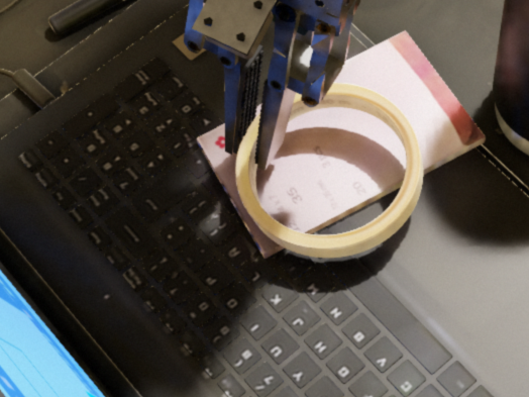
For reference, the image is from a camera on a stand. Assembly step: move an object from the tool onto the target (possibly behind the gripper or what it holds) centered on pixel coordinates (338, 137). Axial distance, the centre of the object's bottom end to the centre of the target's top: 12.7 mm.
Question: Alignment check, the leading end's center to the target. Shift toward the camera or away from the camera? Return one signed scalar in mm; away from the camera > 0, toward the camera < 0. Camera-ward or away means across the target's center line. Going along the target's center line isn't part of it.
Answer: +30.1
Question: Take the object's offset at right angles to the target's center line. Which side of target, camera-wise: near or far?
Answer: Near.
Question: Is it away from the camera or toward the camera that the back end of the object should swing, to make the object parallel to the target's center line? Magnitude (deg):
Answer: 10° away
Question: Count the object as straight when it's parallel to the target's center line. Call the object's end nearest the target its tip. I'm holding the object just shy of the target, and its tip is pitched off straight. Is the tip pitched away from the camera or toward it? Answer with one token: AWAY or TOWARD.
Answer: AWAY
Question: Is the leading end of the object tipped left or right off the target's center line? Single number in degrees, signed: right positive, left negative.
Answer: +6
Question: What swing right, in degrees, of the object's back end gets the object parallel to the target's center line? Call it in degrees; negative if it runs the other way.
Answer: +6
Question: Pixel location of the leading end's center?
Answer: [332, 174]
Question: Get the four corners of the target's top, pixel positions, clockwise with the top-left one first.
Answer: [192, 137], [406, 28], [486, 137], [264, 255]
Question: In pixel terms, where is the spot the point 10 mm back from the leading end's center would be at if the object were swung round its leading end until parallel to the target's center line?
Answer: [330, 166]
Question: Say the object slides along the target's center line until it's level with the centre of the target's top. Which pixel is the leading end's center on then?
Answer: [333, 185]
